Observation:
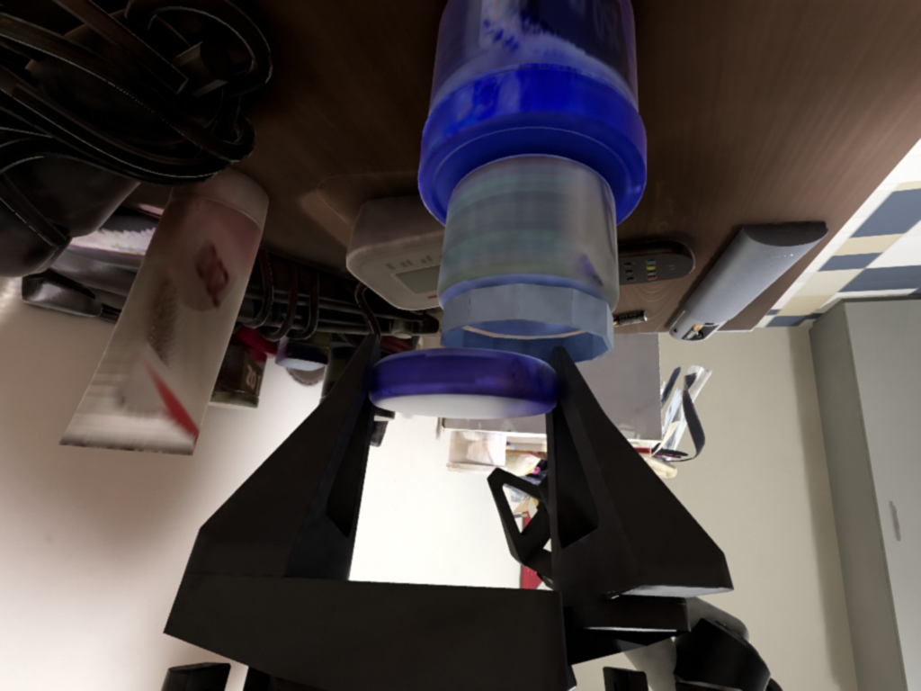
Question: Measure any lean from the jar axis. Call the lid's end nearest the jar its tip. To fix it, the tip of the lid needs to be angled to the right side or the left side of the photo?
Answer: It needs to be angled to the right side.

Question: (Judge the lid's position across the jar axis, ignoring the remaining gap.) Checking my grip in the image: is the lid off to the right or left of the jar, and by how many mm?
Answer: Left, 18.0 mm

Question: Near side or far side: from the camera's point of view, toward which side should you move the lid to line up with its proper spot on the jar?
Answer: Near side

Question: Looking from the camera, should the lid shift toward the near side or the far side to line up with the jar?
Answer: Near side

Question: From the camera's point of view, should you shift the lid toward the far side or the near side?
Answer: The near side
